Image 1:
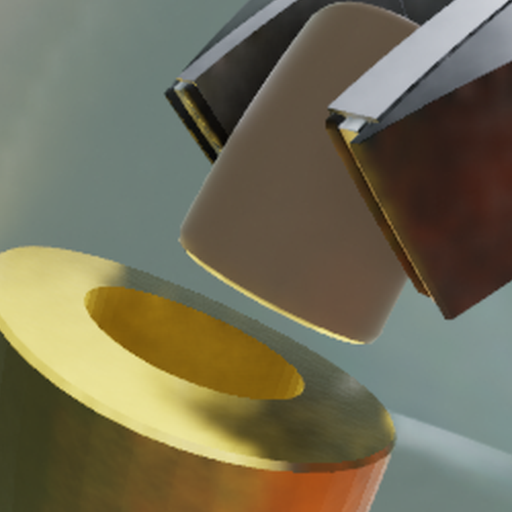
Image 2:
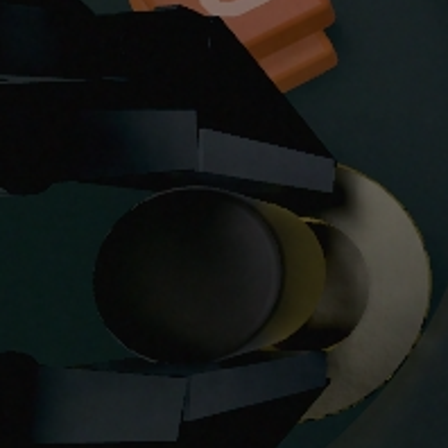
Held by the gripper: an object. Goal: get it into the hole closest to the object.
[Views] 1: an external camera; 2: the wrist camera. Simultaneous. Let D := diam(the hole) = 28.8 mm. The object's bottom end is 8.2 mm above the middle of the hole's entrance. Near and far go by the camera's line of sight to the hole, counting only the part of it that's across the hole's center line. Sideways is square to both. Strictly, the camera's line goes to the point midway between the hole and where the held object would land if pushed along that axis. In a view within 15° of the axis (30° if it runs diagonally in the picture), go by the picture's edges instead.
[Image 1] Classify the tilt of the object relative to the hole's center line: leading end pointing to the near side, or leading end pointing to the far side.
near side
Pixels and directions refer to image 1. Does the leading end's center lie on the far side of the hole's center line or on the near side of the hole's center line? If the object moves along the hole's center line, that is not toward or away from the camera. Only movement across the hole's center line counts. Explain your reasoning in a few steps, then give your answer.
Leading end at [273, 296], hole at [195, 339]
Gap along the axis ≈ 8.2 mm
Pushed straight in, it lands at [250, 357]
Its miss has a component of 4.4 px to the far side
Scale that way ≈ 2.23 px/mm
Offset = 4.4 / 2.23 = 2.0 mm
Answer: far side
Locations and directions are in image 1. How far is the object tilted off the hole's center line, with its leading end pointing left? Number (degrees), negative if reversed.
4
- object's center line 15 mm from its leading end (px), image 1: [329, 188]
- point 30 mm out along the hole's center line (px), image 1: [297, 105]
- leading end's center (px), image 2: [249, 274]
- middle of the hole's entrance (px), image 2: [294, 288]
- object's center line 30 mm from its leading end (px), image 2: [196, 275]
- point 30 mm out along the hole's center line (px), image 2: [269, 292]
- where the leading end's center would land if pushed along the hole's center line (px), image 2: [257, 274]
